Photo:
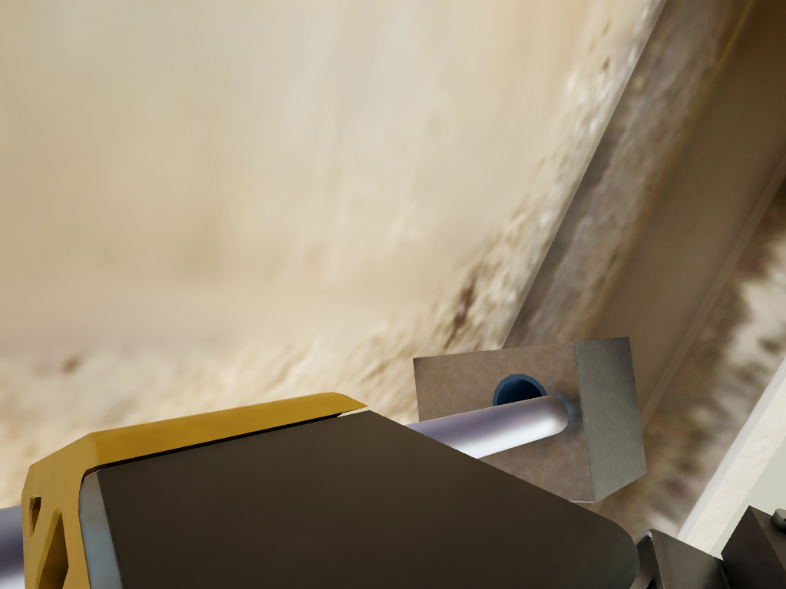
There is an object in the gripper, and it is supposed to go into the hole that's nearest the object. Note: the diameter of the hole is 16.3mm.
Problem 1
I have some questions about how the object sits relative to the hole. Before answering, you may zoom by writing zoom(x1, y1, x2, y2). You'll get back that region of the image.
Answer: zoom(460, 310, 670, 520)
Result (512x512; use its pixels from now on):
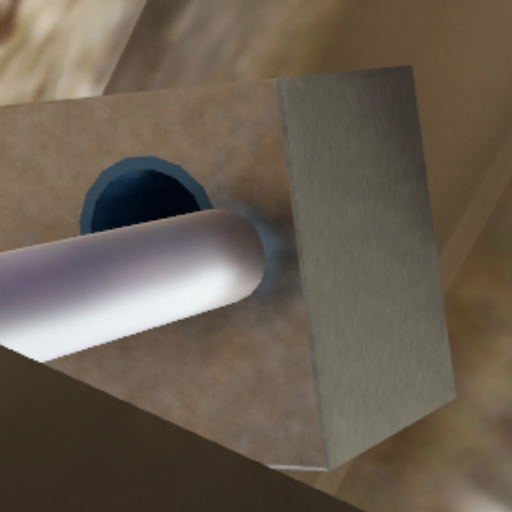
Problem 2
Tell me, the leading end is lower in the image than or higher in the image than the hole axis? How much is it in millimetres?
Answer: 4.7 mm lower
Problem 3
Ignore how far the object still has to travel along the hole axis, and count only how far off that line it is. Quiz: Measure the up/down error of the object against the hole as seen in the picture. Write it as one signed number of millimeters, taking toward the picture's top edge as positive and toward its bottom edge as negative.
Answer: -4.7 mm
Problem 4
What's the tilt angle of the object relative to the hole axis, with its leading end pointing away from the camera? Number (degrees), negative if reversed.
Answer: 0
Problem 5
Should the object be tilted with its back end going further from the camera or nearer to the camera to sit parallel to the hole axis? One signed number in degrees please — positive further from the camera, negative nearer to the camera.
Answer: 0
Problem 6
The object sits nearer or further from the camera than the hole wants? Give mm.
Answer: Nearer, 9.9 mm.
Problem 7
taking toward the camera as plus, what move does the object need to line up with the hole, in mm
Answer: -9.9 mm
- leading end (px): (221, 255)
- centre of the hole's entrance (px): (148, 234)
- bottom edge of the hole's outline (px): (167, 299)
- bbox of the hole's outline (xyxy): [91, 169, 207, 299]
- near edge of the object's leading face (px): (263, 244)
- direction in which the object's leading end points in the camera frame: [0.63, 0.02, 0.78]
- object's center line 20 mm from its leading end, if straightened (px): (143, 277)
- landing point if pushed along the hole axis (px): (227, 253)
